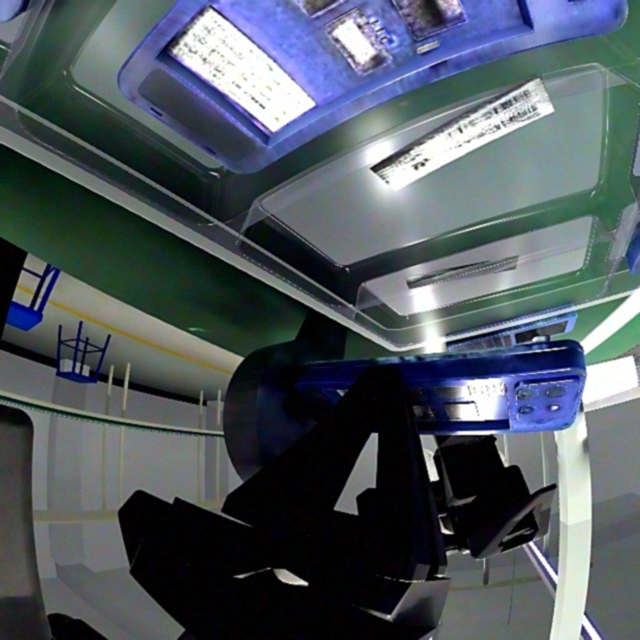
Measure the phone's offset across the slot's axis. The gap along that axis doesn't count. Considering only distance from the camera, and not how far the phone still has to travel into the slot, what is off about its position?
It is too far from the camera
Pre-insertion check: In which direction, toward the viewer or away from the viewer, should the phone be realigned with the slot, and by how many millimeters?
Toward the viewer, 3 mm
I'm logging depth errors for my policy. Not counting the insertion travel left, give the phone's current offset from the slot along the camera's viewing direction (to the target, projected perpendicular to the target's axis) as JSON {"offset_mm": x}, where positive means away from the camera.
{"offset_mm": 3}
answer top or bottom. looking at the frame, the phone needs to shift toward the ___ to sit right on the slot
bottom
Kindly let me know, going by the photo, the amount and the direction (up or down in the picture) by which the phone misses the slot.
Up, 11 mm
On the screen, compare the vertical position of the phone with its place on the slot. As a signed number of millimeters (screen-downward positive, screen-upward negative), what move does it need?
+11 mm
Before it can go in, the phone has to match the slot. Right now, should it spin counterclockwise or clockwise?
clockwise
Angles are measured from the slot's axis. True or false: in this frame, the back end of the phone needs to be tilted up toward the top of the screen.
True
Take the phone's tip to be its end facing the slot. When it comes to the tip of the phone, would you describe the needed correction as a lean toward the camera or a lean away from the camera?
Toward
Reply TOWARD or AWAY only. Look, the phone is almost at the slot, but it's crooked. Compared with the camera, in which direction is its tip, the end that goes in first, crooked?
AWAY
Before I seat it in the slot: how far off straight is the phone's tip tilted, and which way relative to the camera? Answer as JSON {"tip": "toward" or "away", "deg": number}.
{"tip": "away", "deg": 2}
